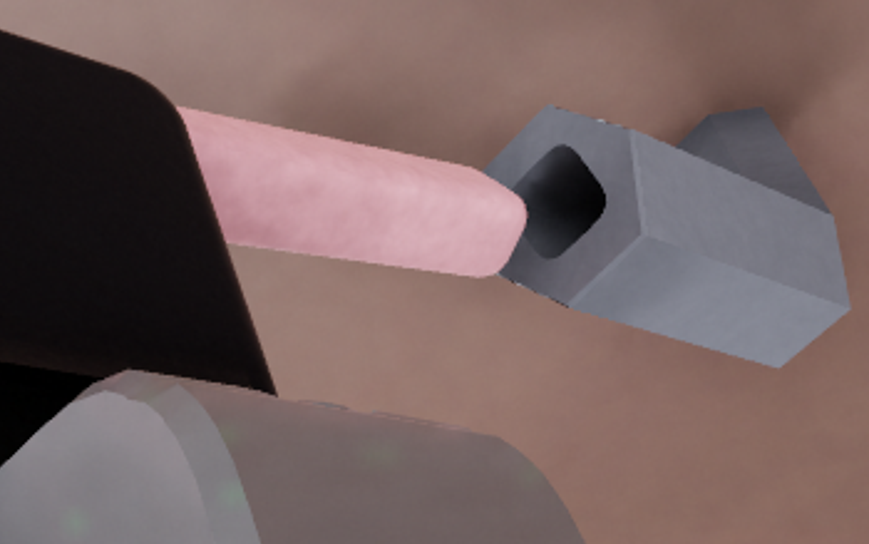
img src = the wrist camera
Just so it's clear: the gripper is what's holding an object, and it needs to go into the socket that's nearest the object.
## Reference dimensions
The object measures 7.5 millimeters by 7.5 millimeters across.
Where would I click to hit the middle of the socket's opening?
[555, 201]
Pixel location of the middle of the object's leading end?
[493, 224]
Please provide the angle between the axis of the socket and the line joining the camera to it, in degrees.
38
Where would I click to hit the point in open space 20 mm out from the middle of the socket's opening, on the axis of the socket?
[392, 143]
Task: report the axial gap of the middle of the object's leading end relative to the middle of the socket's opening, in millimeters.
6
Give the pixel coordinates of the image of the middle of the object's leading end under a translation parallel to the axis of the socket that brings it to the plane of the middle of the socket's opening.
[539, 239]
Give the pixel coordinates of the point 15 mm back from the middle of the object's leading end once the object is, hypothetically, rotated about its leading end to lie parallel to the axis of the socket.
[365, 182]
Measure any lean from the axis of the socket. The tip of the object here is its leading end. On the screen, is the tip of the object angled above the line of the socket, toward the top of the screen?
Yes
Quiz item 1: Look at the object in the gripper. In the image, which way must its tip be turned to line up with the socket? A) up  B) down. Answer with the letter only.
B
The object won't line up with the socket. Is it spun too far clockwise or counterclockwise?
It's spun 20° too far counterclockwise.
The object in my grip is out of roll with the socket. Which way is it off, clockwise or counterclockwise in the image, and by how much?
Counterclockwise, by 20°.
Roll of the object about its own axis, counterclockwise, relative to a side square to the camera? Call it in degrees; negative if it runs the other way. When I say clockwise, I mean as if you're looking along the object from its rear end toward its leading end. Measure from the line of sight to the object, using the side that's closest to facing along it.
-21
